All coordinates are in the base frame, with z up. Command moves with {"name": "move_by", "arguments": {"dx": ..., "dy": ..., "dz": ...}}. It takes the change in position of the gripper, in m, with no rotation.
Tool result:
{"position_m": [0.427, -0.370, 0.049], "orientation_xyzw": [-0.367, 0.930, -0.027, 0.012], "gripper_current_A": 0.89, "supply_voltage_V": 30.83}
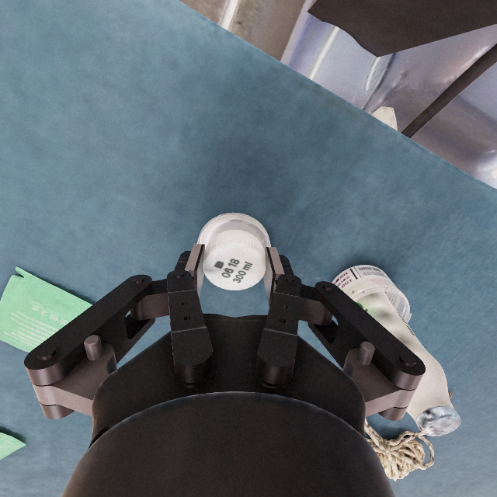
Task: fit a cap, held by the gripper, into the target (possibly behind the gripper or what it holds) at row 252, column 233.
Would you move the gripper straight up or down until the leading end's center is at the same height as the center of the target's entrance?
{"name": "move_by", "arguments": {"dx": 0.000, "dy": 0.000, "dz": -0.027}}
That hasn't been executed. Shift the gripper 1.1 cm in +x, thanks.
{"name": "move_by", "arguments": {"dx": 0.011, "dy": 0.000, "dz": 0.000}}
